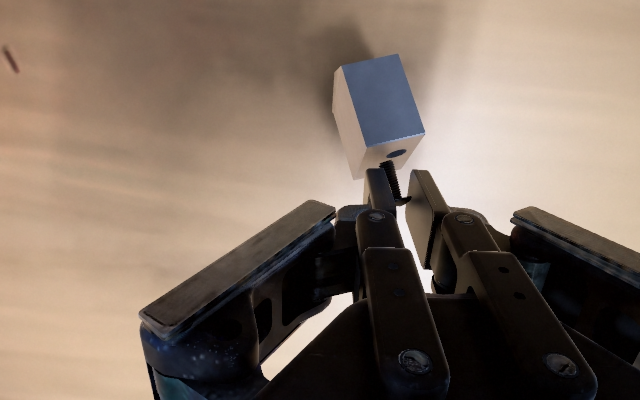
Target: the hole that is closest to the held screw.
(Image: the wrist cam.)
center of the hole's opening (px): (396, 153)
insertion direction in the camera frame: [-0.26, -0.94, 0.23]
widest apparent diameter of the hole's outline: 21 px
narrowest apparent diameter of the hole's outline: 6 px
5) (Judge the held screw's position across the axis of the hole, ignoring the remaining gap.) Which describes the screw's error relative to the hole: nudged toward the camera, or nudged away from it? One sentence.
It's nudged toward the camera.
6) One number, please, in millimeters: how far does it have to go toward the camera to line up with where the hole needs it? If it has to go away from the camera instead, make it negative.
-5.4 mm
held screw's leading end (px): (385, 161)
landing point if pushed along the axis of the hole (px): (383, 154)
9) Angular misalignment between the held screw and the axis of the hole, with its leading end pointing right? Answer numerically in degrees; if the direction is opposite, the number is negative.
+4
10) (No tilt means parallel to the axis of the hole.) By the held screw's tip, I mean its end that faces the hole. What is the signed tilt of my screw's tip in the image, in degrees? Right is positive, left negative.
4°
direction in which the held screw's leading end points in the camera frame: [-0.23, -0.97, 0.01]
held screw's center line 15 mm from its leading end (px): (394, 198)
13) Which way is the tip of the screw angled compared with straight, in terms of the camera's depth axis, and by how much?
Toward the camera, 12°
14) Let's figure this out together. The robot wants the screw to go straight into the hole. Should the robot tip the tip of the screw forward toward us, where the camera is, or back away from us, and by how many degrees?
Back away from us, 12 degrees.
